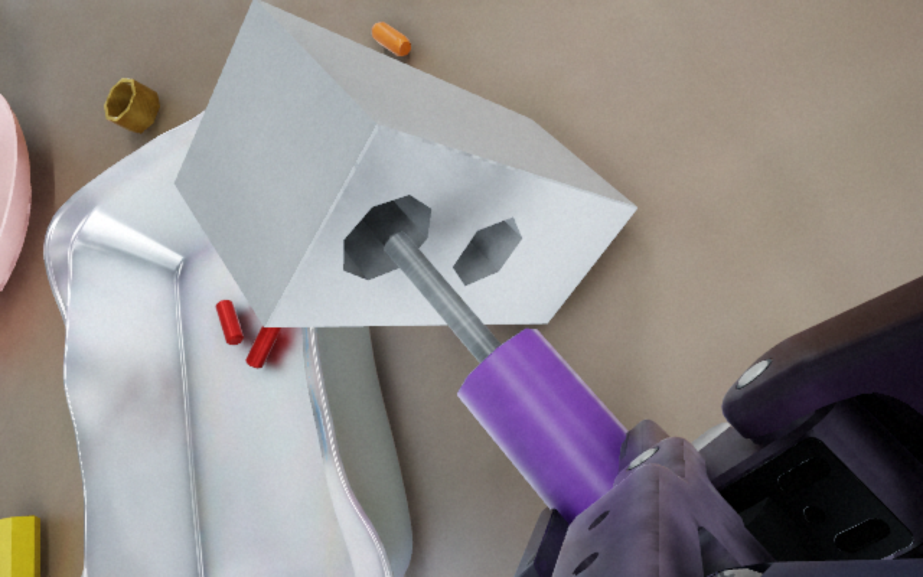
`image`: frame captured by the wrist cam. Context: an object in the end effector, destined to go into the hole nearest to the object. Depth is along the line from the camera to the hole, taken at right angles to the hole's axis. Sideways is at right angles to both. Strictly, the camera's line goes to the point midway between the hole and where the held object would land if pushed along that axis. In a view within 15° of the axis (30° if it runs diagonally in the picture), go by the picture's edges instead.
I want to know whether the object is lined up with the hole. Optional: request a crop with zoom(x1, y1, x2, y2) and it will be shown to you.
zoom(220, 90, 630, 500)
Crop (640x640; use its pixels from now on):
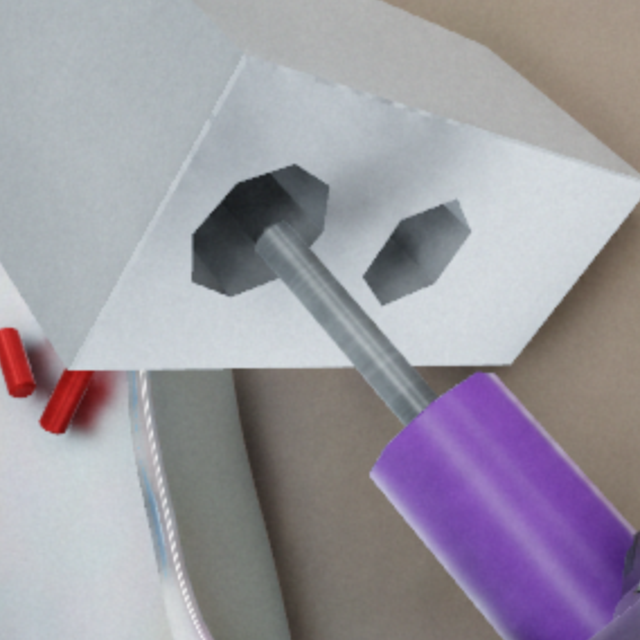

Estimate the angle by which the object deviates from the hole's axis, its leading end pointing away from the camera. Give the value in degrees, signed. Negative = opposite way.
-12

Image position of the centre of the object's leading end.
[269, 233]

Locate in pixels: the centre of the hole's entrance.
[261, 233]

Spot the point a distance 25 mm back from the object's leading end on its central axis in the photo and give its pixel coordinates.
[379, 361]

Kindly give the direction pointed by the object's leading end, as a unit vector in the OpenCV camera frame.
[-0.63, -0.72, 0.29]

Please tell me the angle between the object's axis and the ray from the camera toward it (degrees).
66

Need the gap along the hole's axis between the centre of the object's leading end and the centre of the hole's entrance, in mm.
1.1

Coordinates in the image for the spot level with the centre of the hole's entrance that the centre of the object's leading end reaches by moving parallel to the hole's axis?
[264, 228]
